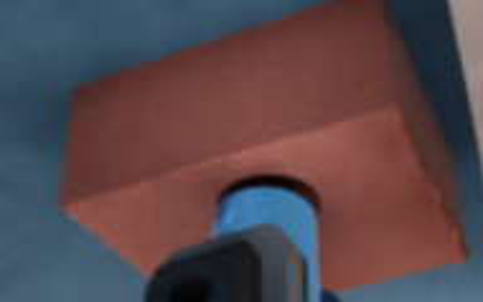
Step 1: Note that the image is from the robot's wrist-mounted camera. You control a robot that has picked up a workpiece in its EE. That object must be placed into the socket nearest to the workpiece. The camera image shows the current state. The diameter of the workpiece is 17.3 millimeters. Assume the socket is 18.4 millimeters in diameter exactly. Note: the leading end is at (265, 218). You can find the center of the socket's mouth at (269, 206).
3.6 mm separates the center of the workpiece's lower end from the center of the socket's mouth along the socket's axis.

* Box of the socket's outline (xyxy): [215, 174, 321, 234]
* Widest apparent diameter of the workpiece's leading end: 102 px
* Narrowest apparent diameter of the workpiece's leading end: 63 px
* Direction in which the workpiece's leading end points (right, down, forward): [-0.07, -0.80, 0.60]
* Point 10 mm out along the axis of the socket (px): (270, 255)
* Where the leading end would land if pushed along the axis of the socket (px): (264, 201)
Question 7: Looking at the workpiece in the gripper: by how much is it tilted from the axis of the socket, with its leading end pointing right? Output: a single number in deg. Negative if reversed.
1
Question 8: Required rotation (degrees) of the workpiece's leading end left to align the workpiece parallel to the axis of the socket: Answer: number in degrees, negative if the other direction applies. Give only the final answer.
1
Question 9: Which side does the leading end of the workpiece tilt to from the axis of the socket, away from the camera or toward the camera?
Away
